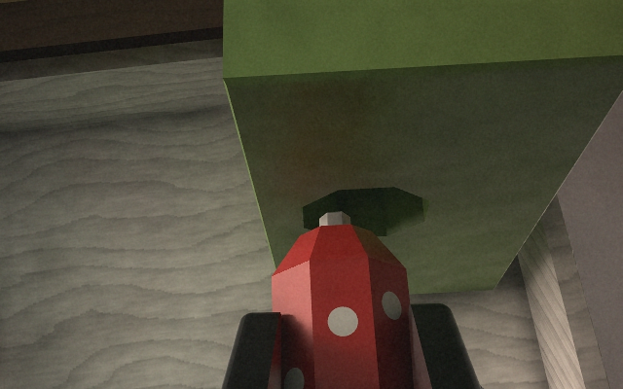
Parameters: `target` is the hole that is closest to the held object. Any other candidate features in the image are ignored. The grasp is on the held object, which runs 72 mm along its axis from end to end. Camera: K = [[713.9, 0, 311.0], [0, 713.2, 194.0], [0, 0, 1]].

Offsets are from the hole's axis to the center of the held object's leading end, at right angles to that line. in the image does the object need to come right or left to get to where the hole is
right
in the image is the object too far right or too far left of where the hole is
too far left
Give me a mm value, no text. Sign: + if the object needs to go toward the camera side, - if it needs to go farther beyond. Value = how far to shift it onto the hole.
-3.3
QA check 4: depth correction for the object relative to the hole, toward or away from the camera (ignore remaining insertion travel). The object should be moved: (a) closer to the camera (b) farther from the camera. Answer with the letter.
b
